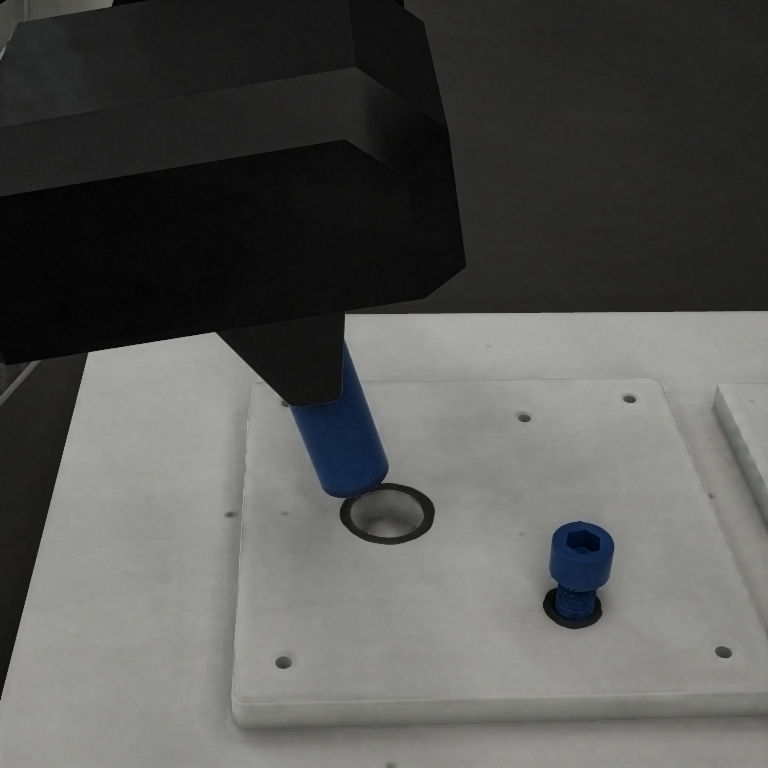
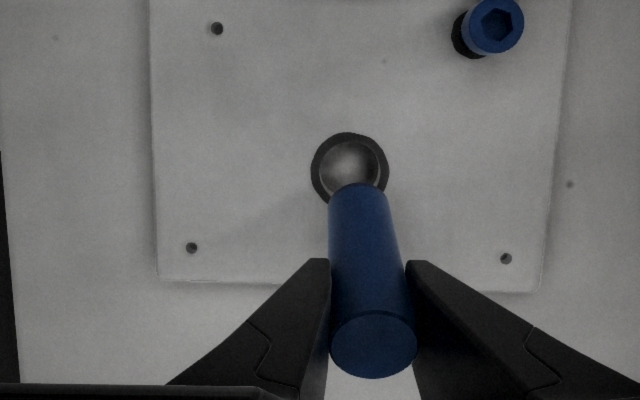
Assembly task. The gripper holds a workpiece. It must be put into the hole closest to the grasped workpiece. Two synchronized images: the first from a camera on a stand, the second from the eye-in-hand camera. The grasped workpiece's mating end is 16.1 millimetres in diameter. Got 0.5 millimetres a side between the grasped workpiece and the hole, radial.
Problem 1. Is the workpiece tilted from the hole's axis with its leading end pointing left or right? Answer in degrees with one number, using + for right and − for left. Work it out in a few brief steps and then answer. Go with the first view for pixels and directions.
Leading end at [355, 474]
20 mm back along its center line: [329, 406]
If it were straight, that would be at [356, 402]
The difference has a component of 26.3 px left
At about 4.64 px/mm, that's 26.3 / 4.64 = 5.7 mm
Its back end leans asin(5.7 / 20) = 17° that way, so its leading end points right
So: +17

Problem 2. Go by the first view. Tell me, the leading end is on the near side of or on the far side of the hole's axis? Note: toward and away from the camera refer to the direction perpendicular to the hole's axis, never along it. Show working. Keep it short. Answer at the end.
Leading end at [355, 474], hole at [387, 513]
Gap along the axis ≈ 13.0 mm
Pushed straight in, it lands at [354, 519]
Its miss has a component of 7.0 px to the near side
Scale that way ≈ 2.81 px/mm
Offset = 7.0 / 2.81 = 2.5 mm
So: near side

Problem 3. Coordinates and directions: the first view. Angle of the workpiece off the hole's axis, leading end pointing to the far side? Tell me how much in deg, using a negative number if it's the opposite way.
+2
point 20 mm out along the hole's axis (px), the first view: [389, 444]
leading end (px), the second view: [358, 209]
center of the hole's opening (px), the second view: [350, 172]
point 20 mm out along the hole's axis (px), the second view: [352, 184]
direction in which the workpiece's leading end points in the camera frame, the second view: [0.01, -0.47, 0.89]
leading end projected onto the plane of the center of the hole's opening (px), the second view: [356, 199]

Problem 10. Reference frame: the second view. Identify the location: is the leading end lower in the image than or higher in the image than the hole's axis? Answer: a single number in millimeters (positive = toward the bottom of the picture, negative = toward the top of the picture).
+7.7

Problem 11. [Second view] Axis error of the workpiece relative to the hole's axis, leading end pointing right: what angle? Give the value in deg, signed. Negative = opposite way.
-1

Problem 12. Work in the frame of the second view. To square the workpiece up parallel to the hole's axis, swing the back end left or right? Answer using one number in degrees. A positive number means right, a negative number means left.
-1

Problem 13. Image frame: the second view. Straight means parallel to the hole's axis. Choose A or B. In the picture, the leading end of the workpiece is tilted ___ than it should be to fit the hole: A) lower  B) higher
B
